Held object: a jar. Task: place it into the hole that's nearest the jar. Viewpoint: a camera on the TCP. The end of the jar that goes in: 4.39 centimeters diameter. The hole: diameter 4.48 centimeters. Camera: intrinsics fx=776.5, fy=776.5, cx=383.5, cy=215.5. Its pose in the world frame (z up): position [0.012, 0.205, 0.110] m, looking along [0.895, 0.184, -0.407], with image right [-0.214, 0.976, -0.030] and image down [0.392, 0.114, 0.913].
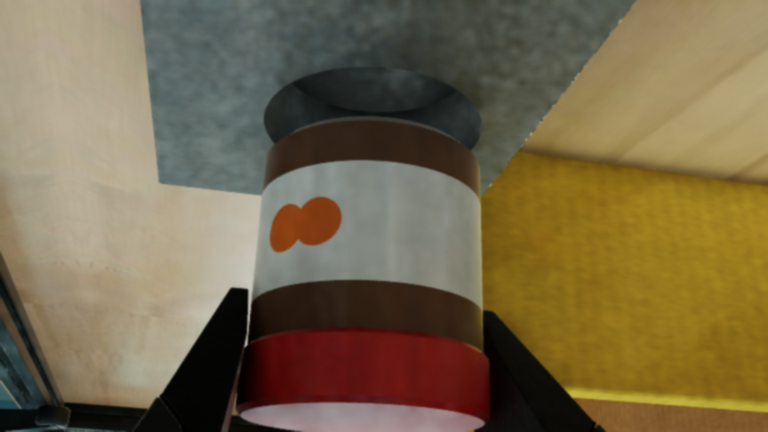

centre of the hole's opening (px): (372, 129)
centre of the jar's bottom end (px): (372, 164)
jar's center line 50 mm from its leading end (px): (363, 410)
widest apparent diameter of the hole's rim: 218 px
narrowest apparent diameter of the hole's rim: 111 px
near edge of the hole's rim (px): (375, 66)
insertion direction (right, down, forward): [0.03, -0.91, 0.41]
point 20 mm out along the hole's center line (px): (369, 217)
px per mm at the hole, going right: 4.8
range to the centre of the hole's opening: 16.2 cm
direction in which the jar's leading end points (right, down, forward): [0.03, -0.93, 0.38]

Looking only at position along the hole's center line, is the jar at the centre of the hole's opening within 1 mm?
no
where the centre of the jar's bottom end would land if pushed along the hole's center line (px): (373, 136)

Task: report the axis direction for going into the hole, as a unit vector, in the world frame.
[0.00, 0.00, -1.00]

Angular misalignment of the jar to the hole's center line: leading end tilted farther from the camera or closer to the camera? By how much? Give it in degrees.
closer, 2 deg

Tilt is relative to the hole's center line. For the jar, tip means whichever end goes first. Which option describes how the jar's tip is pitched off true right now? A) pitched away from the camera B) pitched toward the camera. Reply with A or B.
B

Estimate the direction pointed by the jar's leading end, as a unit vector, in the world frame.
[-0.03, -0.01, -1.00]

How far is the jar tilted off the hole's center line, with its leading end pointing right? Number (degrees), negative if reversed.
0

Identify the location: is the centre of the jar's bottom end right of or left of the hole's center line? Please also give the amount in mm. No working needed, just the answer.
right, 0.3 mm

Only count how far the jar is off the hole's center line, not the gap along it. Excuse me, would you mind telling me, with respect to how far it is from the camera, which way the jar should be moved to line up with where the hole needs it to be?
Nearer the camera

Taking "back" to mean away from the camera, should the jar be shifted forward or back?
forward

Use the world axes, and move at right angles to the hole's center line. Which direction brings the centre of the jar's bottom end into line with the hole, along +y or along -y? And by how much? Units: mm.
-y, 0.8 mm
